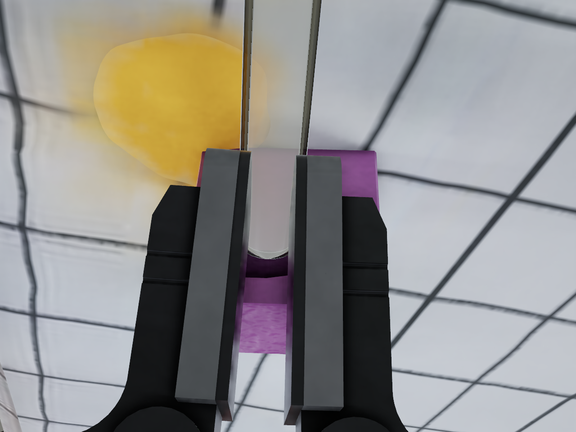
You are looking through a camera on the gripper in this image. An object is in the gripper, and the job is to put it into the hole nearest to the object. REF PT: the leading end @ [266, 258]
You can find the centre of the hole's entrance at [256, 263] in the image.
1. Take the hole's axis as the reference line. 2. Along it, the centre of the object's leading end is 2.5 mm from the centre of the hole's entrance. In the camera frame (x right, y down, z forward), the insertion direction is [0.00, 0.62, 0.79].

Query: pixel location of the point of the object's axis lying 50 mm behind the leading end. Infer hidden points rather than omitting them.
[280, 42]

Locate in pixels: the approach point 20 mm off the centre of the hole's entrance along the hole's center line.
[251, 197]

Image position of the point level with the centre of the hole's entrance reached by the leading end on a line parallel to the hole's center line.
[267, 265]

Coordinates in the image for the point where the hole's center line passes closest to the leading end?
[256, 256]

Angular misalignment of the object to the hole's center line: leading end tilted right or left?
Left

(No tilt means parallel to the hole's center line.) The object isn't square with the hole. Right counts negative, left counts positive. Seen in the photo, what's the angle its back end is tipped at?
-4°

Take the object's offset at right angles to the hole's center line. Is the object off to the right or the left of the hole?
It's off to the right.

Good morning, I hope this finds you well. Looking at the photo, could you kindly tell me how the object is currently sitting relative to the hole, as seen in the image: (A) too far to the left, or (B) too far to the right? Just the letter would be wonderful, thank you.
B

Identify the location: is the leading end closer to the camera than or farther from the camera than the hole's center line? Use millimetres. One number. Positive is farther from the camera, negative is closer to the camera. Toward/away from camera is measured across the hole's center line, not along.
-1

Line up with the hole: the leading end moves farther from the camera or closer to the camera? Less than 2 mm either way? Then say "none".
none
